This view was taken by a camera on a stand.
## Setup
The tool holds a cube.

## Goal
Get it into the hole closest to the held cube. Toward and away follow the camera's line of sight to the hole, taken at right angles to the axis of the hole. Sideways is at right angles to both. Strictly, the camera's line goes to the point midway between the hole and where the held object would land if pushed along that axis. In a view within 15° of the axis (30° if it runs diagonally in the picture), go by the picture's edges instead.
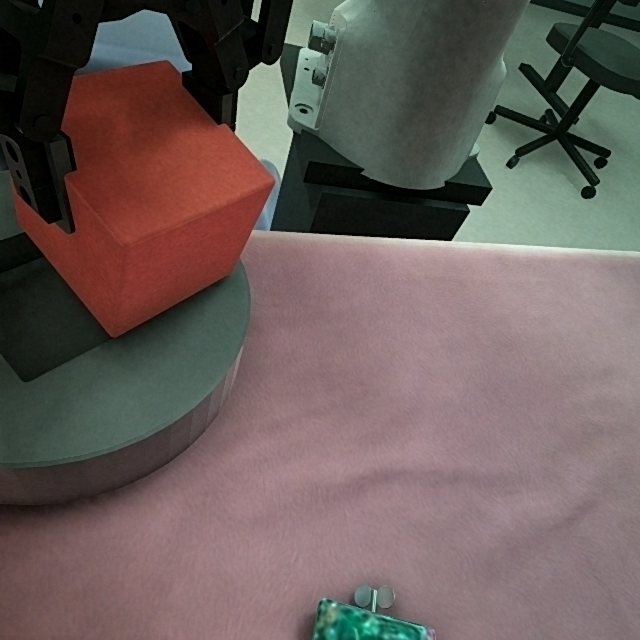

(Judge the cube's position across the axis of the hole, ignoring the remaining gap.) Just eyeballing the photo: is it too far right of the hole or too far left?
It's too far right.
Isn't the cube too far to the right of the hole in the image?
Yes
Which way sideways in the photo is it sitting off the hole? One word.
right
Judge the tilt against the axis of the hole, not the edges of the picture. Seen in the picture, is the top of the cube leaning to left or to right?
right
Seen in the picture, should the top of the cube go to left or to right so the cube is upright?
left
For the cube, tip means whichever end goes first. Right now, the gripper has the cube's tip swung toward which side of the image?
Left
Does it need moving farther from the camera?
No.
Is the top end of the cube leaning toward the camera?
Yes
